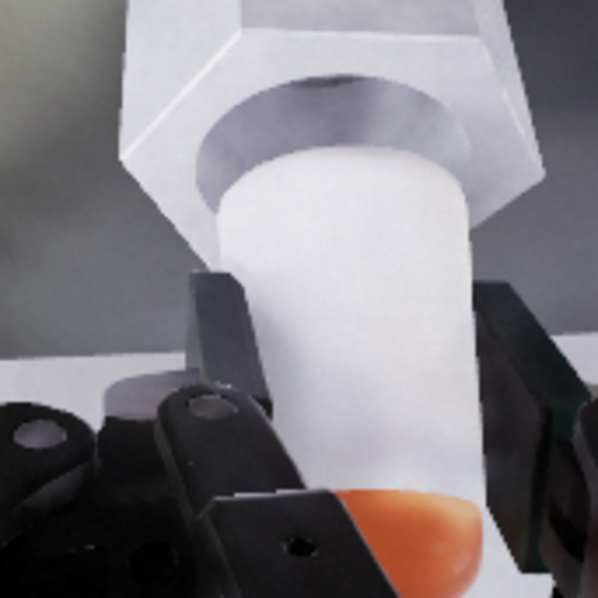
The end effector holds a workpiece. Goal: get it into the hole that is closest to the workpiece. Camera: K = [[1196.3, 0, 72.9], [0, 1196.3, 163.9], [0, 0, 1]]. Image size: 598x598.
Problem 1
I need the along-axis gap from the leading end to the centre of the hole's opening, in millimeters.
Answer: 4.4 mm
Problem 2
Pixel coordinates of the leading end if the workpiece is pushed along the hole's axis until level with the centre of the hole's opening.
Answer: [335, 171]
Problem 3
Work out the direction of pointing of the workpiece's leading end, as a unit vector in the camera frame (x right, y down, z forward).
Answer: [0.03, -0.89, 0.46]
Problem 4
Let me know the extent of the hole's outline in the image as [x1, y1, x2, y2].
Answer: [194, 74, 470, 251]
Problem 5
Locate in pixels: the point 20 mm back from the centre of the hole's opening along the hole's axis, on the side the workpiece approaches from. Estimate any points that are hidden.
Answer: [340, 281]
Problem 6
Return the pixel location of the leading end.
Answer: [337, 194]
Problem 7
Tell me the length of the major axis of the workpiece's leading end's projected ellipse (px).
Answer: 236 px
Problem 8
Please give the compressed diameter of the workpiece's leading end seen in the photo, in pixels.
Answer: 101 px
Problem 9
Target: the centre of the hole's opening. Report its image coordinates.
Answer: [330, 170]
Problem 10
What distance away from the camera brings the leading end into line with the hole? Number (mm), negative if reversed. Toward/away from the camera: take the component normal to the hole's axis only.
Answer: -0.4
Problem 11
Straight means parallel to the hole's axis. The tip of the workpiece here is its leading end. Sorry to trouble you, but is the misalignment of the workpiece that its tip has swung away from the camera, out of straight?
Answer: No
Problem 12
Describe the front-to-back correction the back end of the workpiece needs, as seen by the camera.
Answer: Leaning toward the camera
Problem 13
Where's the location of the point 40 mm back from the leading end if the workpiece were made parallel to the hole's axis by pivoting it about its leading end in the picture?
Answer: [361, 444]
